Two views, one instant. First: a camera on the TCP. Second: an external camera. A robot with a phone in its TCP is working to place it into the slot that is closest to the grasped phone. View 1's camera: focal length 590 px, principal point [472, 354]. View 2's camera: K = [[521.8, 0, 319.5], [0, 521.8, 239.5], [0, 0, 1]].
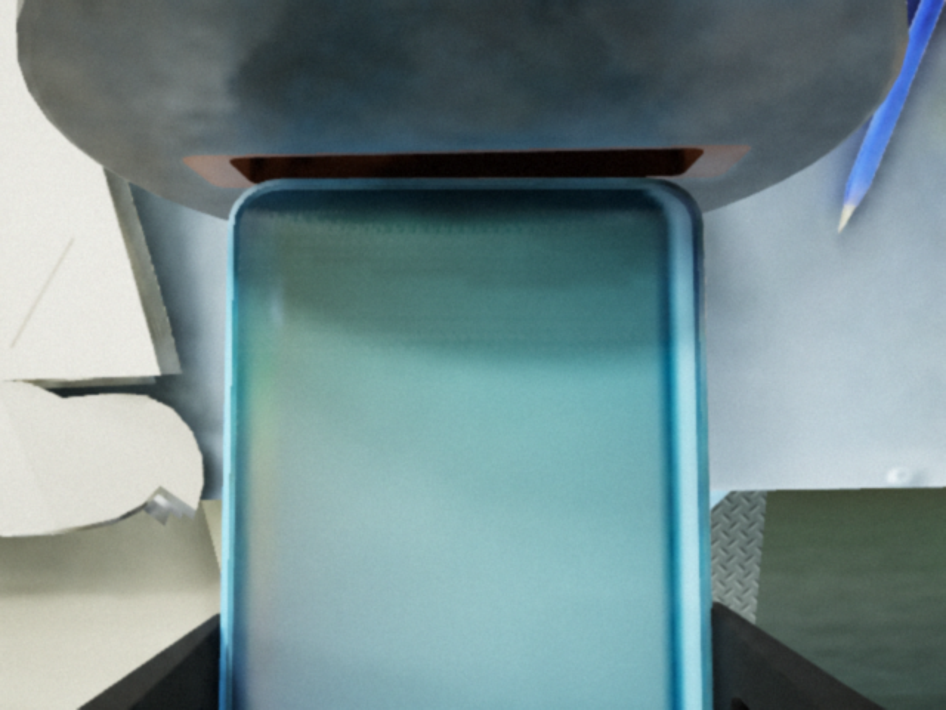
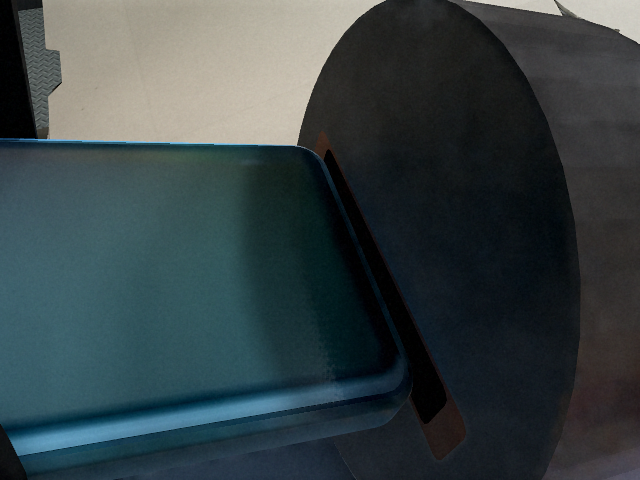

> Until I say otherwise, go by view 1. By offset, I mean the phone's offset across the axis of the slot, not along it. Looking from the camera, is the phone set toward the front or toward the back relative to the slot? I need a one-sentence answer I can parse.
It is set toward the front.
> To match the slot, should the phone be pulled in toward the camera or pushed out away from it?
Pushed out
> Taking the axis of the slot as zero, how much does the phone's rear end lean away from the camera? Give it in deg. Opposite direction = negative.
1
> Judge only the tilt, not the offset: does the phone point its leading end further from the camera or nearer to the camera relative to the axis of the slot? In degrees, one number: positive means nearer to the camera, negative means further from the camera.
1
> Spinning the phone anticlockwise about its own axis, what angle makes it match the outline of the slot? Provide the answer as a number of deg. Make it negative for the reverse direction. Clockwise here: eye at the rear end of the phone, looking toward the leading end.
0
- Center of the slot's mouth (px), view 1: [466, 167]
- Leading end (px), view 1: [466, 185]
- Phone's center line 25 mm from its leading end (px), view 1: [466, 320]
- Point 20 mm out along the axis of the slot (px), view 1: [468, 272]
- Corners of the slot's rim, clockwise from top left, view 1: [224, 157], [708, 147], [681, 176], [253, 184]
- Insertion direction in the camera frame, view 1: [-0.02, -1.00, 0.06]
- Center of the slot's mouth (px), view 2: [369, 265]
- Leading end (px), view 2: [357, 262]
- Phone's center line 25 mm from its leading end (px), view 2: [266, 268]
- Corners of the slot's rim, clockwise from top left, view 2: [328, 145], [449, 400], [424, 427], [317, 178]
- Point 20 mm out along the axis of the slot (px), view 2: [300, 270]
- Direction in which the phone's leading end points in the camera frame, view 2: [0.93, -0.04, 0.37]
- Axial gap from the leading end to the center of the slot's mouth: 4 mm
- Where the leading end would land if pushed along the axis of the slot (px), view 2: [371, 261]
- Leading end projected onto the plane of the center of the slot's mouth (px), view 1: [465, 164]
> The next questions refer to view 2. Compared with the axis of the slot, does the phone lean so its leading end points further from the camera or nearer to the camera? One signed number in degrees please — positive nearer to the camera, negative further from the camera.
1
